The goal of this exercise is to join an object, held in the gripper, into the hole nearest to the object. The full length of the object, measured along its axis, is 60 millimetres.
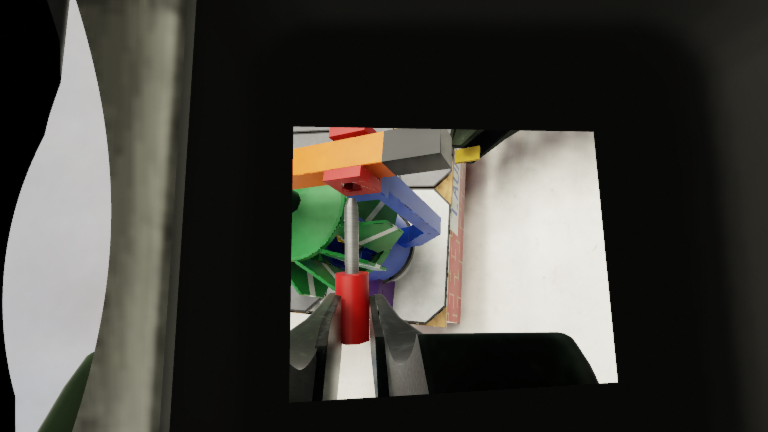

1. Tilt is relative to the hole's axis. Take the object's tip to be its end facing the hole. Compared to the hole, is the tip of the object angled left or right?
Left.
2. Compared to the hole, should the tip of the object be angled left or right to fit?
Right.
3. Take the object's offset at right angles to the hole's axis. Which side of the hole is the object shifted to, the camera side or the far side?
The far side, 3 mm.
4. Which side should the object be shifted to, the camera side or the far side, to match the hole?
The camera side, 3 mm.
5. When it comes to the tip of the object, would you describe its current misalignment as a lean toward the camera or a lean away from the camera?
Toward
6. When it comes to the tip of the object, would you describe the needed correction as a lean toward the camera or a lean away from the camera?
Away
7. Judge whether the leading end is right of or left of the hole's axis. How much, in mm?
0 mm
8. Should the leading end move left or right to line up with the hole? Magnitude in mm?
0 mm
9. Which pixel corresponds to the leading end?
(351, 197)
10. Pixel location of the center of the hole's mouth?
(351, 187)
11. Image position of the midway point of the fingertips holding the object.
(352, 291)
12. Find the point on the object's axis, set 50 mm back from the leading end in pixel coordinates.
(352, 315)
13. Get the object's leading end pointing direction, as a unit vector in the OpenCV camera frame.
[-0.01, -1.00, 0.03]
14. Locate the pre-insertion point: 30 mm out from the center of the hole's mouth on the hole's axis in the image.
(344, 256)
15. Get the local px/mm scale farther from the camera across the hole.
0.9
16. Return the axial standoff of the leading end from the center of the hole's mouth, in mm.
4 mm
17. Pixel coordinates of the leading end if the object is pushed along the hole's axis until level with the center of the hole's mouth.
(352, 189)
